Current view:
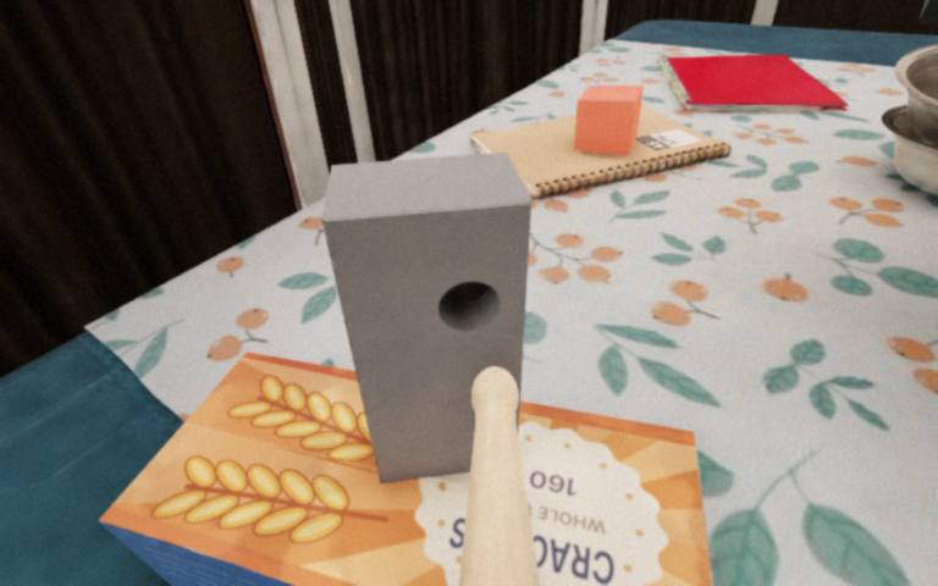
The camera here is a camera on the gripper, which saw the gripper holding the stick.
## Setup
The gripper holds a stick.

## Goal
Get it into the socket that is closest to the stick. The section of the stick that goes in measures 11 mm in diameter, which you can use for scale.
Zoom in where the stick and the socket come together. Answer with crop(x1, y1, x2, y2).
crop(350, 190, 670, 510)
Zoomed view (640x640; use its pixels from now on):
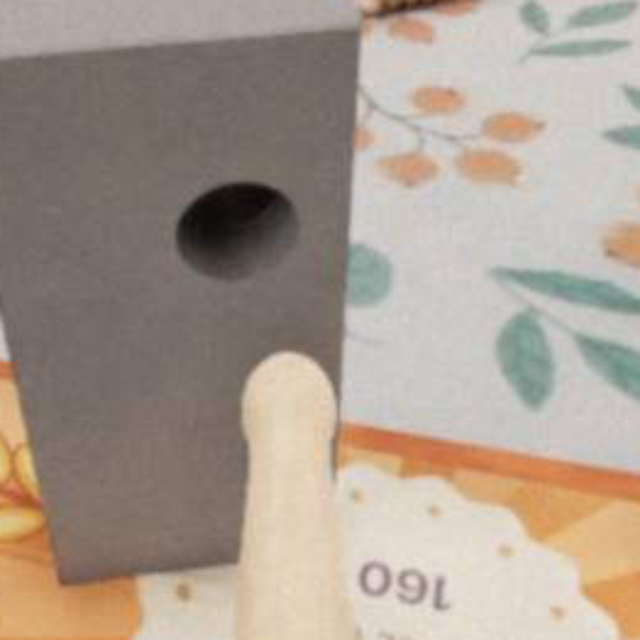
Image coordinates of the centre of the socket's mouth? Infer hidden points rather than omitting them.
[238, 233]
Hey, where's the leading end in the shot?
[287, 360]
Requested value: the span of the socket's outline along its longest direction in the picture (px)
125 px
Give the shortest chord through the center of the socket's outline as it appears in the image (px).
96 px
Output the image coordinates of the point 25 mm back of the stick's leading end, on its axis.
[292, 554]
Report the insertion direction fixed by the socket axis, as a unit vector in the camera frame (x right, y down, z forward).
[-0.13, -0.60, 0.79]
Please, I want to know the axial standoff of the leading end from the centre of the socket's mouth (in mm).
18.5 mm
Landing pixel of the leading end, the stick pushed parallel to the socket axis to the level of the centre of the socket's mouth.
[264, 262]
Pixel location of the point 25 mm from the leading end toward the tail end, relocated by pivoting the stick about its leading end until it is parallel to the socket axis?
[329, 534]
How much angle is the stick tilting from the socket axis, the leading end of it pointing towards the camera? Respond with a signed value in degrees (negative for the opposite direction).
6
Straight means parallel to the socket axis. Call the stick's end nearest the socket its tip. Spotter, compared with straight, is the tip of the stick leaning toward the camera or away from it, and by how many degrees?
Toward the camera, 6°
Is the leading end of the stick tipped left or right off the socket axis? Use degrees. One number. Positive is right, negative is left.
10
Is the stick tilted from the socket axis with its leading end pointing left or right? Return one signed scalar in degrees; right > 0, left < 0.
10
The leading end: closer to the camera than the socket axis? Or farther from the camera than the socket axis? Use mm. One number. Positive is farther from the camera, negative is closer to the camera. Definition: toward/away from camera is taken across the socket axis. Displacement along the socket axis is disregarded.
6.0
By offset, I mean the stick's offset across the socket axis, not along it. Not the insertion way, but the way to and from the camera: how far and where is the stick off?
6.0 mm too far from the camera
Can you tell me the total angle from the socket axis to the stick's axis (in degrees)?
11 degrees
